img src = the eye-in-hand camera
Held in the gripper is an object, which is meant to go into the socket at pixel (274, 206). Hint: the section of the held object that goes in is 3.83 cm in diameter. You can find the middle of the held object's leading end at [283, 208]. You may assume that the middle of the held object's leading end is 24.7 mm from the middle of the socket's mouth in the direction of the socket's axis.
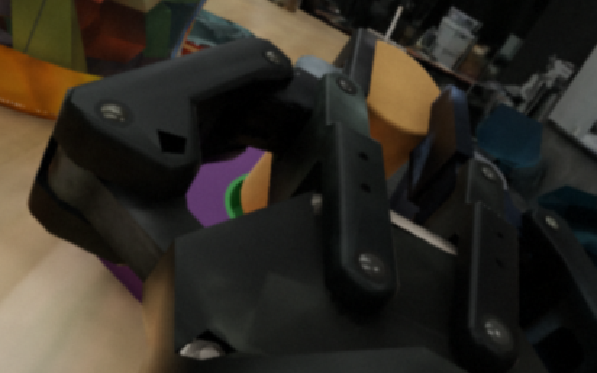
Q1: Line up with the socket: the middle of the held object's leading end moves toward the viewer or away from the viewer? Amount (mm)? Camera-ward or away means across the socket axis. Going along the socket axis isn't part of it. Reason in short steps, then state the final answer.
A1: Leading end at [283, 208], socket at [274, 206]
Gap along the axis ≈ 24.7 mm
Pushed straight in, it lands at [269, 249]
Its miss has a component of 42.0 px toward the viewer
Scale that way ≈ 1.63 px/mm
Offset = 42.0 / 1.63 = 25.8 mm
=> 25.8 mm away

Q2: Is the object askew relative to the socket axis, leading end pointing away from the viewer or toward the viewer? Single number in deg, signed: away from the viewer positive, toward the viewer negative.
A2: 6

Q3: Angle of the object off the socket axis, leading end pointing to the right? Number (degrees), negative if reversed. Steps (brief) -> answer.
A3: Leading end at [283, 208]
50 mm back along its center line: [351, 132]
If it were straight, that would be at [319, 107]
The difference has a component of 38.6 px to the right
At about 2.96 px/mm, that's 38.6 / 2.96 = 13.0 mm
Its rear end leans asin(13.0 / 50) = 15° that way, so its leading end points to the left
=> -15
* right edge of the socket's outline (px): [317, 221]
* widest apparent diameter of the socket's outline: 90 px
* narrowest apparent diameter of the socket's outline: 62 px
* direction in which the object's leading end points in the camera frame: [-0.48, 0.53, 0.70]
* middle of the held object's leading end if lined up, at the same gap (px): [288, 166]
